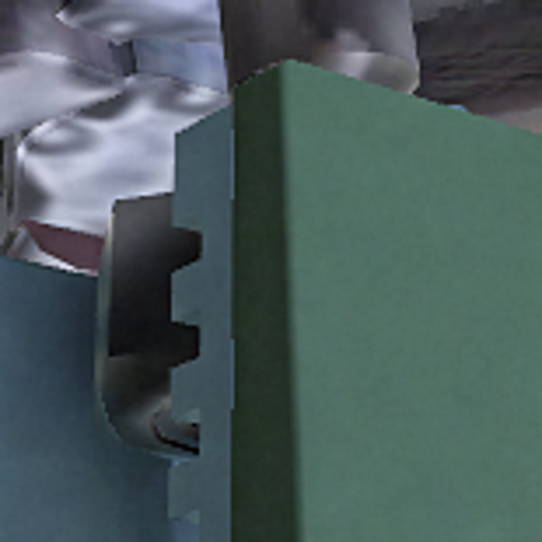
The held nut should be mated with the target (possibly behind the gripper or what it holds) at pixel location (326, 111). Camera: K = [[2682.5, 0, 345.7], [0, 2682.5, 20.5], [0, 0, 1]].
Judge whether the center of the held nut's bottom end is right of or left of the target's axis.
Left
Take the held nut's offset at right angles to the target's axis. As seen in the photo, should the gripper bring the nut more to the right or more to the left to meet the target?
It should bring it more to the right.
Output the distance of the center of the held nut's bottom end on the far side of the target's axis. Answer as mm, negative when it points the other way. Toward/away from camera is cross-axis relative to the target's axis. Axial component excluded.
-1.6
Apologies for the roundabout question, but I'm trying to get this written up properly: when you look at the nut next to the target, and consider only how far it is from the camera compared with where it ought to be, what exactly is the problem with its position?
It's too close to the camera
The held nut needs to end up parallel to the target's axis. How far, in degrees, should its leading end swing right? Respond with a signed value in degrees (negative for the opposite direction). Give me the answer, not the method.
-7
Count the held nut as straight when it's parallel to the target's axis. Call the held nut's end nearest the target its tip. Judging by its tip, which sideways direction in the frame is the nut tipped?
Right
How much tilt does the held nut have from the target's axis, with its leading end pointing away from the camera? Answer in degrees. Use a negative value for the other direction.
+2
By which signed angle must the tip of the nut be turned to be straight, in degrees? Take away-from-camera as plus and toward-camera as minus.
-2°
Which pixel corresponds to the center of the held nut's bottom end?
(290, 247)
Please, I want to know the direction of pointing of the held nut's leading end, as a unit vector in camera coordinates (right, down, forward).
[0.00, -0.91, 0.42]
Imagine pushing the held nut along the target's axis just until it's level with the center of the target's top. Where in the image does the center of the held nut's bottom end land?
(272, 106)
